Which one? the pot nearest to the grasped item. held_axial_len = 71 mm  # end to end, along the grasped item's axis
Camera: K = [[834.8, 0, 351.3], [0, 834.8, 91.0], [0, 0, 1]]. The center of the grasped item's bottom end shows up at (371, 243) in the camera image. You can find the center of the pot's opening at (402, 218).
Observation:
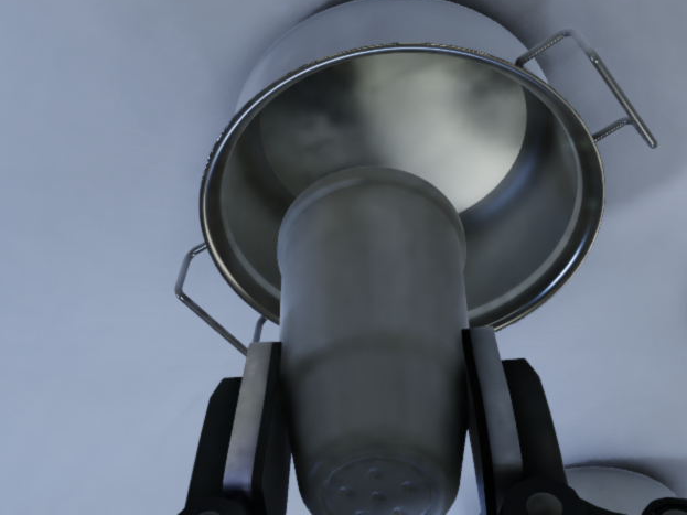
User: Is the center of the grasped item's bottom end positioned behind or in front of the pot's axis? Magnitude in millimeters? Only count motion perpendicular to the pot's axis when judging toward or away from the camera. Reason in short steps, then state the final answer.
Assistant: Leading end at (371, 243), pot at (402, 218)
Gap along the axis ≈ 3.5 mm
Pushed straight in, it lands at (370, 233)
Its miss has a component of 12.9 px away from the viewer
Scale that way ≈ 3.02 px/mm
Offset = 12.9 / 3.02 = 4.3 mm
=> behind, 4.3 mm
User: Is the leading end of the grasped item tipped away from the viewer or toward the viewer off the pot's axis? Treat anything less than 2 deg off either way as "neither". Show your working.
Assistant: Leading end at (371, 243)
50 mm back along its center line: (376, 400)
If it were straight, that would be at (380, 420)
The difference has a component of 18.9 px toward the viewer
At about 3.25 px/mm, that's 18.9 / 3.25 = 5.8 mm
Its tail end leans asin(5.8 / 50) = 7° that way, so its leading end points away from the viewer
=> away
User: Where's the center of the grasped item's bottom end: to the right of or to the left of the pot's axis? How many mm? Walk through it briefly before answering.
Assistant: Leading end at (371, 243), pot at (402, 218)
Gap along the axis ≈ 3.5 mm
Pushed straight in, it lands at (370, 233)
Its miss has a component of 32.4 px to the left
Scale that way ≈ 4.02 px/mm
Offset = 32.4 / 4.02 = 8.1 mm
=> left, 8.1 mm
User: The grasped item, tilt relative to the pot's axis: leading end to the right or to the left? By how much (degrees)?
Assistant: 0 deg
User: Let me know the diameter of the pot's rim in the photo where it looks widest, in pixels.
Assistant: 387 px
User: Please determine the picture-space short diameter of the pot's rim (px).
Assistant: 294 px
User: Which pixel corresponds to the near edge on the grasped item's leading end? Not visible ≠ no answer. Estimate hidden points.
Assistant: (364, 164)
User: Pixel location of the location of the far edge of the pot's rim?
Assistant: (409, 347)
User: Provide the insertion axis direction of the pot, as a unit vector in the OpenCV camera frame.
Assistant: [-0.01, -0.54, 0.84]
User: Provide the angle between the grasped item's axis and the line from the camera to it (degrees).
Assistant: 37 deg
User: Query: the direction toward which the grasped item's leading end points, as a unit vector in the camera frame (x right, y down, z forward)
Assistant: [0.00, -0.44, 0.90]
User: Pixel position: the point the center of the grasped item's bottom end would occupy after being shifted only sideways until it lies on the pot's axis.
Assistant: (403, 228)
